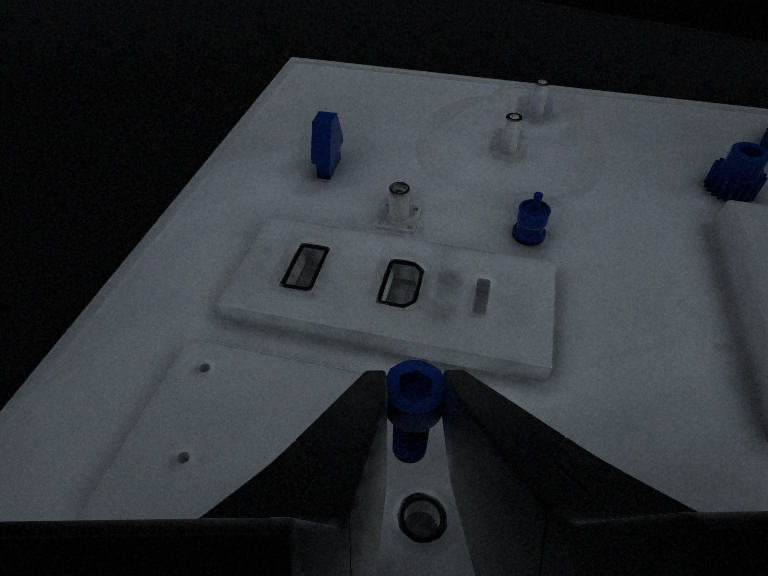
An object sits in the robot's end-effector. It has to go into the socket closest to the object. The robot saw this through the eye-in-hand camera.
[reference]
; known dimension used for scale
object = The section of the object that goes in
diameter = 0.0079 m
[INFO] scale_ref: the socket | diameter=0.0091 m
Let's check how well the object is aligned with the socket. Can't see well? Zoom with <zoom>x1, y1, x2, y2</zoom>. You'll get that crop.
<zoom>290, 360, 490, 560</zoom>
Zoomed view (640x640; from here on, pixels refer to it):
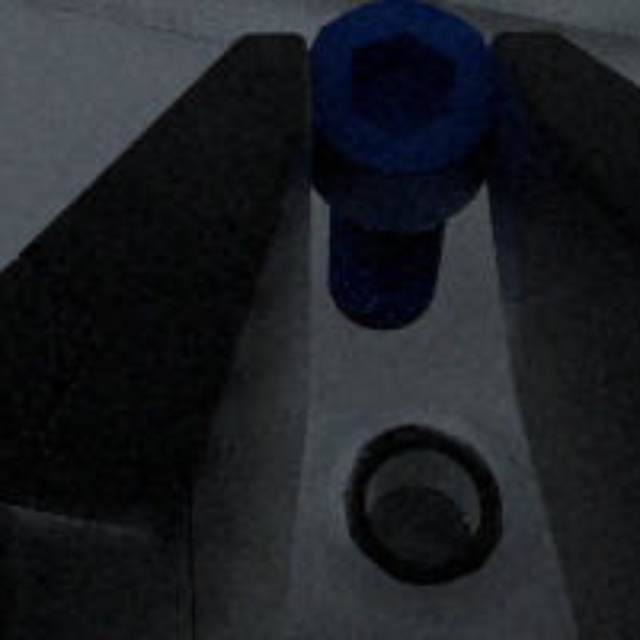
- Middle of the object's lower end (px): [382, 280]
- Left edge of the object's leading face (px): [327, 273]
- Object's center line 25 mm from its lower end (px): [398, 105]
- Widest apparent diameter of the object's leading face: 110 px
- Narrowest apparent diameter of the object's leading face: 101 px
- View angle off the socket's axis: 20 deg
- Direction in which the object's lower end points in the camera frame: [-0.01, 0.66, 0.75]
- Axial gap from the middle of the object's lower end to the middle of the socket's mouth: 2.4 cm
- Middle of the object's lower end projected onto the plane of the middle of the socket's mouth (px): [372, 414]
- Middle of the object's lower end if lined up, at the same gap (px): [440, 377]
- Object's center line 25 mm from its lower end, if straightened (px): [395, 95]
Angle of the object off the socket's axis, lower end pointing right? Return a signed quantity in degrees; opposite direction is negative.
-1
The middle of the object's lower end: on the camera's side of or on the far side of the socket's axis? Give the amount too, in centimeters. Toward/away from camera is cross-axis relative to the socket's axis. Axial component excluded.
Far side, 0.7 cm
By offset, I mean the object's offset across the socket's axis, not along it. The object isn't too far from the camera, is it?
Yes, it is.
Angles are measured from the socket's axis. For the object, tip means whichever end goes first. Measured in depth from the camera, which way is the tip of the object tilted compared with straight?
Away from the camera
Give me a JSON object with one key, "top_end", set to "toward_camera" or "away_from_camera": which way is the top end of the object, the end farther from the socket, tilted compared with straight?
{"top_end": "toward_camera"}
